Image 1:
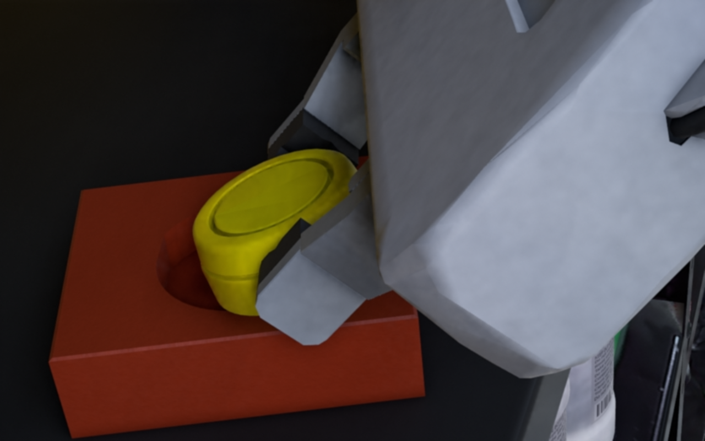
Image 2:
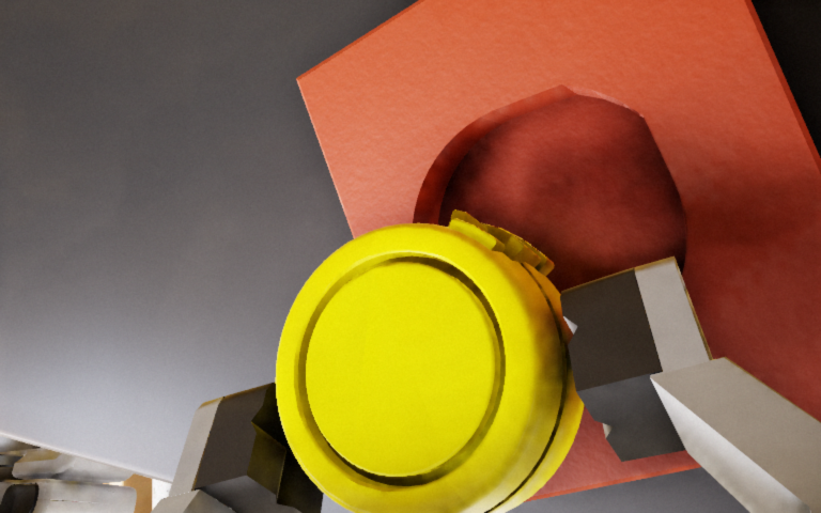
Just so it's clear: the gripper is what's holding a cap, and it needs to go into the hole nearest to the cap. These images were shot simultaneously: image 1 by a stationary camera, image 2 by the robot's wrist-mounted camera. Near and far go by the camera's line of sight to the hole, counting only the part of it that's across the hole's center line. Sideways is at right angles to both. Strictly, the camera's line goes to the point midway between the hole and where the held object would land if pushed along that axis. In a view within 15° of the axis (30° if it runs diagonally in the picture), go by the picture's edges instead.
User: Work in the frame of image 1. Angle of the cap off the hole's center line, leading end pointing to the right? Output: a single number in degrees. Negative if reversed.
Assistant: 16
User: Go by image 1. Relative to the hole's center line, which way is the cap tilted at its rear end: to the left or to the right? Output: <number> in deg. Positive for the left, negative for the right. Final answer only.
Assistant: 16
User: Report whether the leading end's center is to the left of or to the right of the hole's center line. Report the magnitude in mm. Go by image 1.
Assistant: Right, 13.4 mm
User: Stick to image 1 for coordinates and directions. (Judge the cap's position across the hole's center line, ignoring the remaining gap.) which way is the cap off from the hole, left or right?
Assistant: right
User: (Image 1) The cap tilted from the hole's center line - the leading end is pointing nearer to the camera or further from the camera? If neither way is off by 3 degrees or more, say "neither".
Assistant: Nearer
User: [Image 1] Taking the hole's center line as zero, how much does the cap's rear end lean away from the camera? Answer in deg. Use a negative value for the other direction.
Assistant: 8
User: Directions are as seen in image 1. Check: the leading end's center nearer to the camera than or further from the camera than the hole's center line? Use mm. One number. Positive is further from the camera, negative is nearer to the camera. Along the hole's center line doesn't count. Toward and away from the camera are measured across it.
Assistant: -19.7
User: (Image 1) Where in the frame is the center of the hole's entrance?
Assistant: [241, 252]
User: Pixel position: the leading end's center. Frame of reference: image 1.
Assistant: [298, 257]
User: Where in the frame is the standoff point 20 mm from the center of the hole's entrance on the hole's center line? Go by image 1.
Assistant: [229, 186]
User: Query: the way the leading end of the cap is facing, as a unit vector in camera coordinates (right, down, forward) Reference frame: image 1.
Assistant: [0.38, 0.81, 0.46]
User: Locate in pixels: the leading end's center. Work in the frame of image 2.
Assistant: [449, 367]
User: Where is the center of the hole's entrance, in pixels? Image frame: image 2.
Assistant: [538, 234]
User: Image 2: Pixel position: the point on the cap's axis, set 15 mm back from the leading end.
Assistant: [407, 359]
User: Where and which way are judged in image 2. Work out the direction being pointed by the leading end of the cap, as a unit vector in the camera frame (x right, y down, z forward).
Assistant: [0.44, 0.22, 0.87]
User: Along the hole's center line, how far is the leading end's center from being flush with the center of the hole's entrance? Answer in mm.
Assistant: 9.9 mm
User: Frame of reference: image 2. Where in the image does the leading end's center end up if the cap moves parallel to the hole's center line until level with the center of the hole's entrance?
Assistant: [472, 354]
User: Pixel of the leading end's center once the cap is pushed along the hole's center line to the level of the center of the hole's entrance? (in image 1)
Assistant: [303, 290]
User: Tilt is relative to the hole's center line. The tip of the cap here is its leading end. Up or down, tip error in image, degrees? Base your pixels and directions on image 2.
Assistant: Down 16°
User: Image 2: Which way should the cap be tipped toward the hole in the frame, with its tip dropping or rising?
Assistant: rising
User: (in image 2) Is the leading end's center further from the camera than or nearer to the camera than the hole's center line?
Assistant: Further
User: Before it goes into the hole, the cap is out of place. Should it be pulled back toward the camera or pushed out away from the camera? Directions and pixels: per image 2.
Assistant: Pulled back
